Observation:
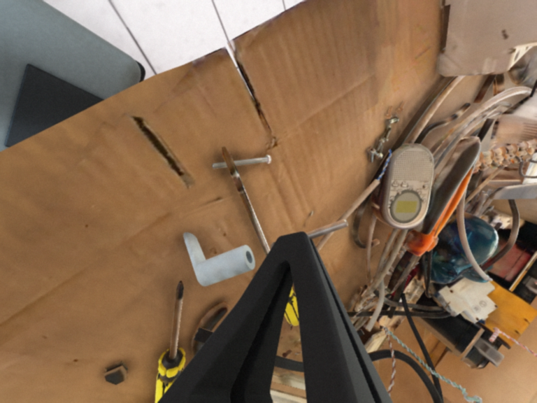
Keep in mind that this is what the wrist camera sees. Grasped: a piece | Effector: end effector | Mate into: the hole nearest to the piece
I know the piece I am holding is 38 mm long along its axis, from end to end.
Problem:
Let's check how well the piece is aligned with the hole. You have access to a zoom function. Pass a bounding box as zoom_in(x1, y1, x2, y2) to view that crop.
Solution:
zoom_in(230, 190, 340, 300)
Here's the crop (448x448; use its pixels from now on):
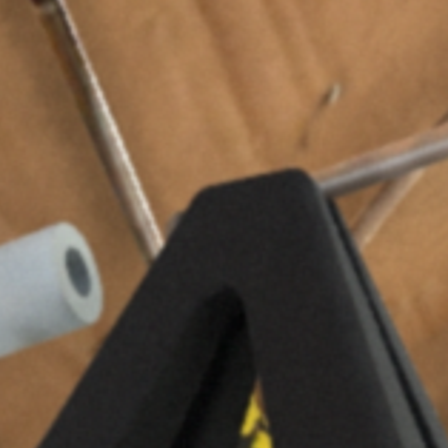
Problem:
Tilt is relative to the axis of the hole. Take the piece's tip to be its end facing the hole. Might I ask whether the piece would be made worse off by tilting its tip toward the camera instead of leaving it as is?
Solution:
No
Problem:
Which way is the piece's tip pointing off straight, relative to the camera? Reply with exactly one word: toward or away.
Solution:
away
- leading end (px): (171, 241)
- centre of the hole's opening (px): (78, 271)
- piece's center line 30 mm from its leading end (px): (404, 154)
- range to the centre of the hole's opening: 10.3 cm
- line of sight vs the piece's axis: 61°
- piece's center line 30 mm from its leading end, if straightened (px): (409, 152)
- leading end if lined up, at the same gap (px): (170, 237)
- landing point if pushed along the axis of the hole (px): (79, 275)
